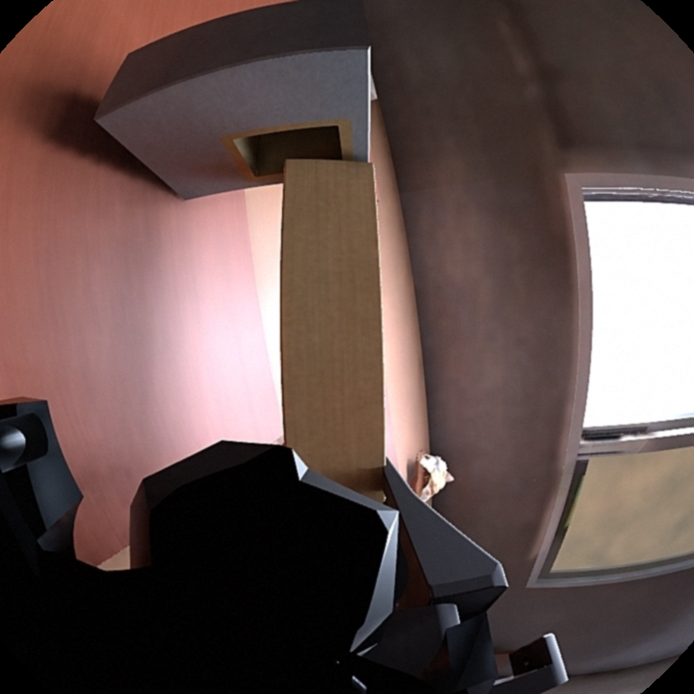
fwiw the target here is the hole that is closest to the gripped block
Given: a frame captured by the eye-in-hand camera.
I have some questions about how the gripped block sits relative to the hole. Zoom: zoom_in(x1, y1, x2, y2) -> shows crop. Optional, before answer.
zoom_in(140, 30, 570, 460)
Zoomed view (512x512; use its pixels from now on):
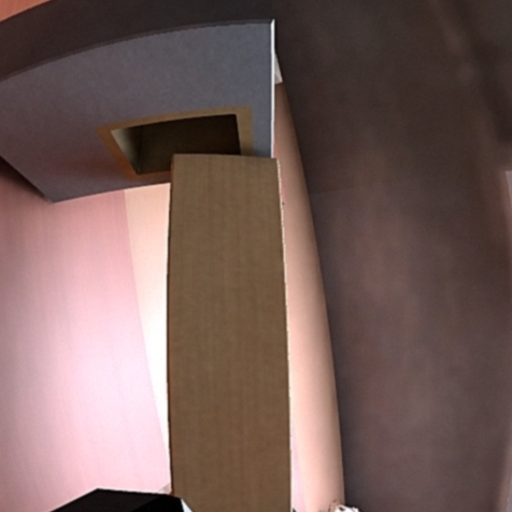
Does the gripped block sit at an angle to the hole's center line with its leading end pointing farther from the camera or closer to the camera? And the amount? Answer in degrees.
0°
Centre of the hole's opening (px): (180, 146)
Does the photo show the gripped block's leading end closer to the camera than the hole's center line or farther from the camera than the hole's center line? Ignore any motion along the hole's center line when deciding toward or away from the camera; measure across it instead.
Farther
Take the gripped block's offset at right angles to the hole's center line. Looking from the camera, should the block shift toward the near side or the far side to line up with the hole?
Near side
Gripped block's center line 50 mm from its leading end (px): (223, 293)
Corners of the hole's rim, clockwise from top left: (109, 130), (236, 113), (242, 164), (137, 175)
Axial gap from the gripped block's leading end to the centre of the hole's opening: 1 mm
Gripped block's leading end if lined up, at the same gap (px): (180, 149)
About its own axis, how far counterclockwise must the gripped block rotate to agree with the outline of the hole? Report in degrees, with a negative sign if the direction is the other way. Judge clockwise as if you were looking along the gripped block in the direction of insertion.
12
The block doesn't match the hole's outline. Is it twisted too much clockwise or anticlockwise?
clockwise
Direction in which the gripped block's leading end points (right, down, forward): [-0.03, -1.00, 0.03]
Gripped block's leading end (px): (222, 173)
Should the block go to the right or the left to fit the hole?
It should go to the left.
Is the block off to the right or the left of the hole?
It's off to the right.
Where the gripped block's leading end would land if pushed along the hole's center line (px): (222, 170)
